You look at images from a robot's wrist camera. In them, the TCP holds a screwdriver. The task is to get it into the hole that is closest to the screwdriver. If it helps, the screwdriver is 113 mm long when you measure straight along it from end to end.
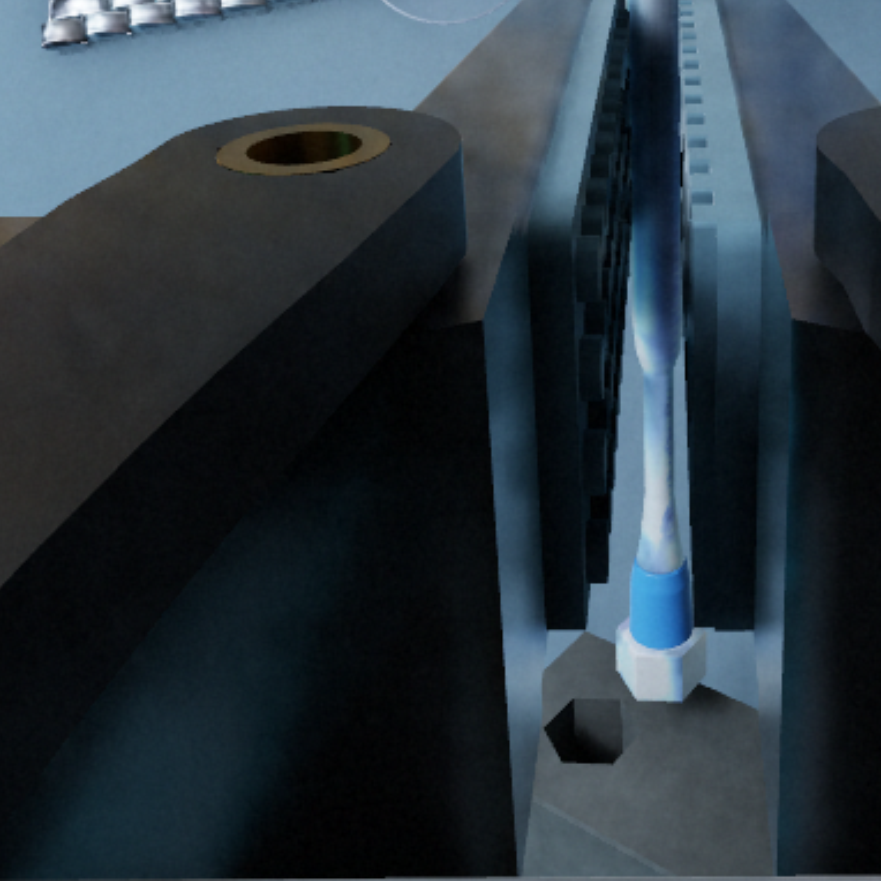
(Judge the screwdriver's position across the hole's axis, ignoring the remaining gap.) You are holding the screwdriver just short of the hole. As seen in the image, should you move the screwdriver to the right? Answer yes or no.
No
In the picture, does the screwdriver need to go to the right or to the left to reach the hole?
It needs to go to the left.
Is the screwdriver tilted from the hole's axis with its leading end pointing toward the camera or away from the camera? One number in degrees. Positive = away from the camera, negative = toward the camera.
-1
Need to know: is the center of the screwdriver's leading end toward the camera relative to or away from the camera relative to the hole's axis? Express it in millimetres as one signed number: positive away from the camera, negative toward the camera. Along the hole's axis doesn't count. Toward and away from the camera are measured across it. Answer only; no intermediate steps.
2.5
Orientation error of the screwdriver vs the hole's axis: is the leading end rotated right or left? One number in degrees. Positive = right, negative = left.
-1
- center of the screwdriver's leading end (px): (661, 674)
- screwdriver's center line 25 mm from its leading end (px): (659, 471)
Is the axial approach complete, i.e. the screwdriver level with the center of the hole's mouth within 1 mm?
no
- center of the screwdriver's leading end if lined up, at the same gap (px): (590, 695)
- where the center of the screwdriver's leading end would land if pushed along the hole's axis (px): (662, 708)
